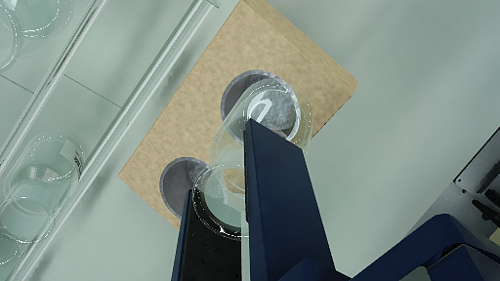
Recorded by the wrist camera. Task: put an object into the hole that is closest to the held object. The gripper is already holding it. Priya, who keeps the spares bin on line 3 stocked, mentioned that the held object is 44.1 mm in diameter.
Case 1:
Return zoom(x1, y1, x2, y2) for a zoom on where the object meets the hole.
zoom(110, 1, 390, 281)
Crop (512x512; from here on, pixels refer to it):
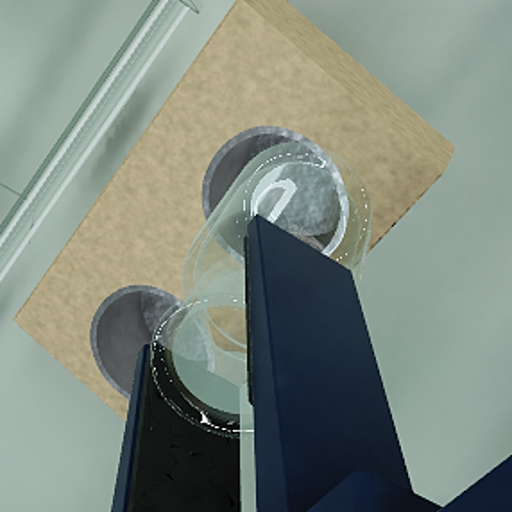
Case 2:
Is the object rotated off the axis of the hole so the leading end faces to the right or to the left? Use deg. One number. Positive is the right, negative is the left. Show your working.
Leading end at [301, 209]
50 mm back along its center line: [267, 283]
If it were straight, that would be at [248, 261]
The difference has a component of 18.5 px to the right
At about 3.81 px/mm, that's 18.5 / 3.81 = 4.9 mm
Its back end leans asin(4.9 / 50) = 6° that way, so its leading end points to the left
Answer: -6
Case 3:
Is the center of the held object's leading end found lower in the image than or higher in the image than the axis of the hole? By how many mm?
2.7 mm higher
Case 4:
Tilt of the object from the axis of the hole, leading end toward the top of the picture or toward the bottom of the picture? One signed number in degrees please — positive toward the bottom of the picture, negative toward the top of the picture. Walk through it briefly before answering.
Leading end at [301, 209]
50 mm back along its center line: [267, 283]
If it were straight, that would be at [248, 261]
The difference has a component of 21.4 px toward the bottom of the picture
At about 3.73 px/mm, that's 21.4 / 3.73 = 5.7 mm
Its back end leans asin(5.7 / 50) = 7° that way, so its leading end points toward the top of the picture
Answer: -7
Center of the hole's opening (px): [272, 202]
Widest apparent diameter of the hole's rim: 138 px
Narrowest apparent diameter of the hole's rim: 125 px
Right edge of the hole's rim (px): [341, 208]
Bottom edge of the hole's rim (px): [272, 268]
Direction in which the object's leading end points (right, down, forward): [0.22, -0.43, 0.88]
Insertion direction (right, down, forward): [0.32, -0.31, 0.90]
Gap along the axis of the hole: 13.6 mm
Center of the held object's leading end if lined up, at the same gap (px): [259, 213]
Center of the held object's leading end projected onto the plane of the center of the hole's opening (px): [312, 198]
